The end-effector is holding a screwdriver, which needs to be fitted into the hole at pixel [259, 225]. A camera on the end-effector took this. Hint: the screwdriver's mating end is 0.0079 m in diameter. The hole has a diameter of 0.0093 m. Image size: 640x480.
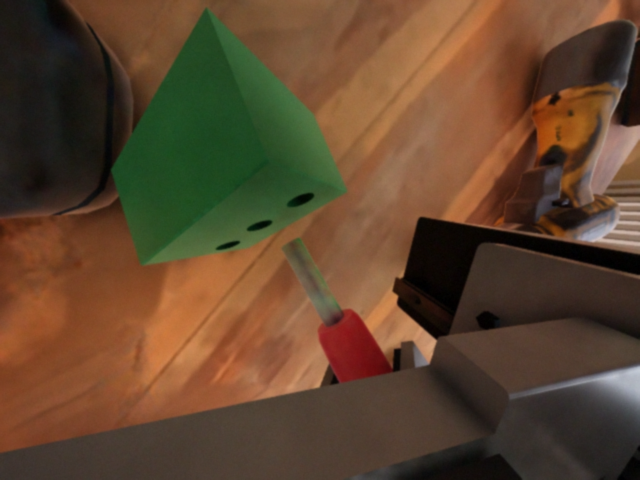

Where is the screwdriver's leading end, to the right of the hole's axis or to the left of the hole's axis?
Right

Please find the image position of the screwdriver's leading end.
x=290, y=242

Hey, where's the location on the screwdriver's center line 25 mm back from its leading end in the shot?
x=325, y=304

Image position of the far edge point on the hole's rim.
x=261, y=228

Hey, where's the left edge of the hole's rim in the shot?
x=246, y=230

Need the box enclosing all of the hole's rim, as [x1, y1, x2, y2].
[246, 220, 272, 231]

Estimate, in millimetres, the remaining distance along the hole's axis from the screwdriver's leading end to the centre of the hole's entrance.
9.7 mm

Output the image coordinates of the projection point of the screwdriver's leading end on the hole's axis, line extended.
x=269, y=251

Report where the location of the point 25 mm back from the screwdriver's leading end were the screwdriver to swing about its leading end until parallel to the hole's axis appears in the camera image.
x=317, y=309

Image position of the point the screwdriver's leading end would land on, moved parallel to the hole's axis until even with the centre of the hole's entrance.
x=280, y=218
